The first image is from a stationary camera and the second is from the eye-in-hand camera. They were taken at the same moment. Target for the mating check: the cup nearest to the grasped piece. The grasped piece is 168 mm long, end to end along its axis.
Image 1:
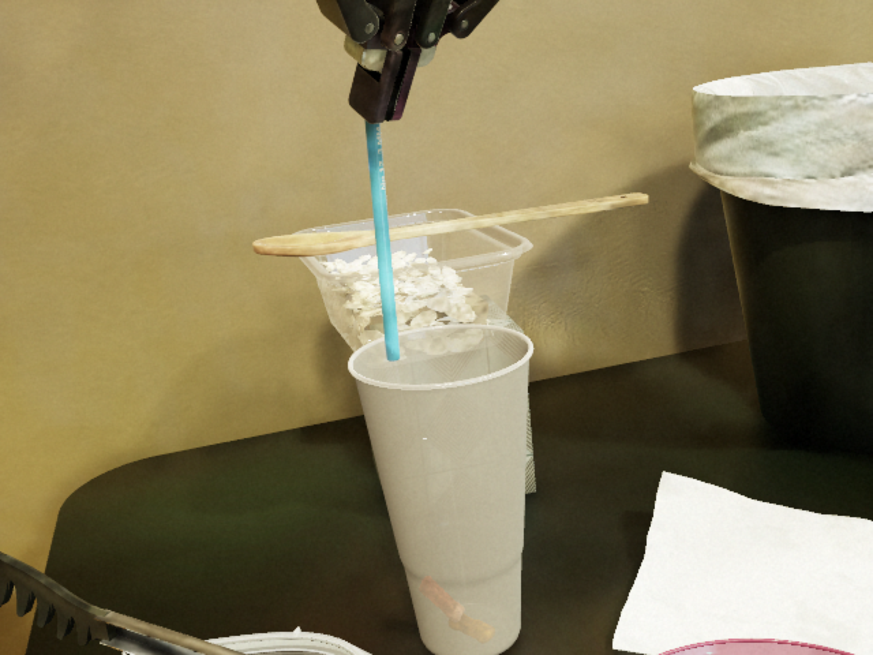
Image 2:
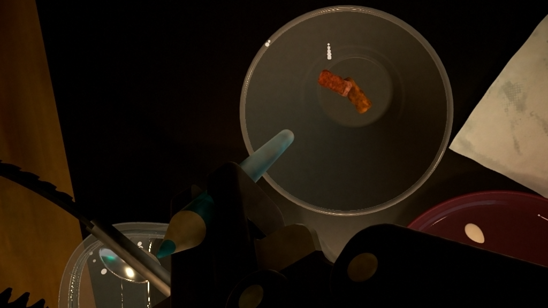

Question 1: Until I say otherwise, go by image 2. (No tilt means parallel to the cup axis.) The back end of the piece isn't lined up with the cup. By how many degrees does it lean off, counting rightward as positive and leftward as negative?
+2°

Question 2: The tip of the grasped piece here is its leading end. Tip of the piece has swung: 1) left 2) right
1

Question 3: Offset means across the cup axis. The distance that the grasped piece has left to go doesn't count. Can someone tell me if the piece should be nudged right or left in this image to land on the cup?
It should be nudged right.

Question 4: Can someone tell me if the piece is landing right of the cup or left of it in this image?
It's landing left of it.

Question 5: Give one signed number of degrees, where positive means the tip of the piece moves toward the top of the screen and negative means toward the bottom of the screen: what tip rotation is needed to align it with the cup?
2

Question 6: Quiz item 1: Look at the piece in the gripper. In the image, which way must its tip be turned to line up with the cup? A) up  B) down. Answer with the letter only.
A

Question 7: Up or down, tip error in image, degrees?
Down 2°

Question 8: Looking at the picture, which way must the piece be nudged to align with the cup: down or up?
Up

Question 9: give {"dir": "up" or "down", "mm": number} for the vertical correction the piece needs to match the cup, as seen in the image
{"dir": "up", "mm": 10.8}

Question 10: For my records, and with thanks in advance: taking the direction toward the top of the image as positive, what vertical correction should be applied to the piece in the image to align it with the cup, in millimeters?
+10.8 mm
